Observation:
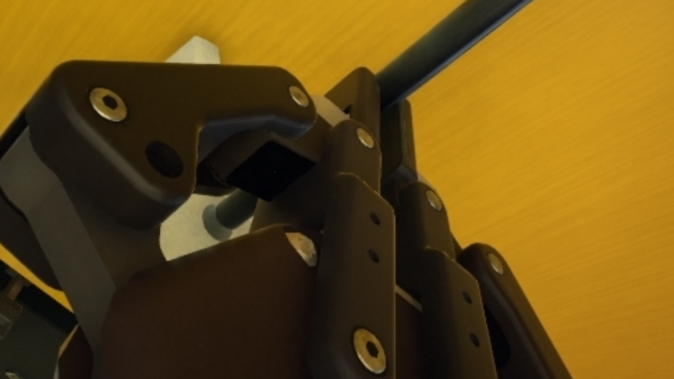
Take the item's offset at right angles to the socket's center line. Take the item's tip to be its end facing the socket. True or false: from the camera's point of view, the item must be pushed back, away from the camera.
True
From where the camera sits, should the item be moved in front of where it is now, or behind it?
behind
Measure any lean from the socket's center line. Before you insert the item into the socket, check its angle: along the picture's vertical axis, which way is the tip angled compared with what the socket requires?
Down
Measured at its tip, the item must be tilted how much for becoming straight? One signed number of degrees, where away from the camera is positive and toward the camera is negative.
+3°
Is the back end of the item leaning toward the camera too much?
No
